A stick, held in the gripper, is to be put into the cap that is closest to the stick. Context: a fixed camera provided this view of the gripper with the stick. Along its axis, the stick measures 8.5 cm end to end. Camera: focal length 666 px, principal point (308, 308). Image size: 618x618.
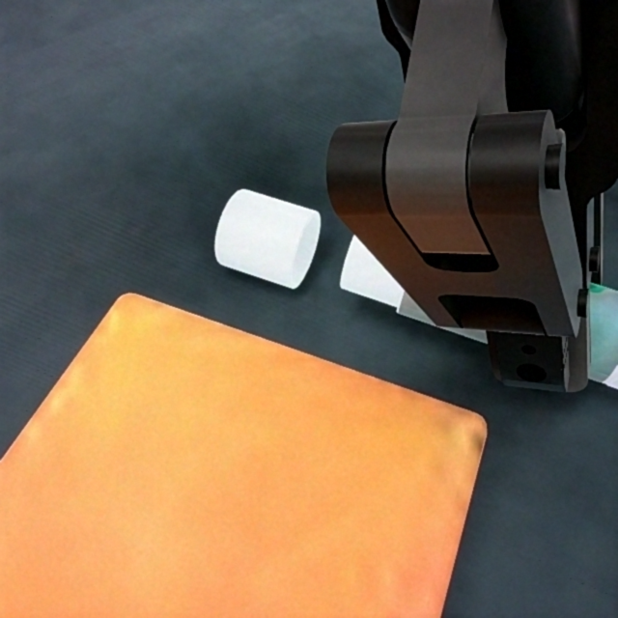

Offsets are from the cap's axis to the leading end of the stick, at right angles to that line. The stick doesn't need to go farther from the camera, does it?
Yes, it does.
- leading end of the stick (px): (353, 252)
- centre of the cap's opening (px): (305, 250)
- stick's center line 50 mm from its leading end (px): (536, 313)
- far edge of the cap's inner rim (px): (313, 252)
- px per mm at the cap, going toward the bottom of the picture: 3.4
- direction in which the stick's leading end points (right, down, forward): [-0.93, -0.33, 0.17]
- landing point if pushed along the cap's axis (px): (299, 235)
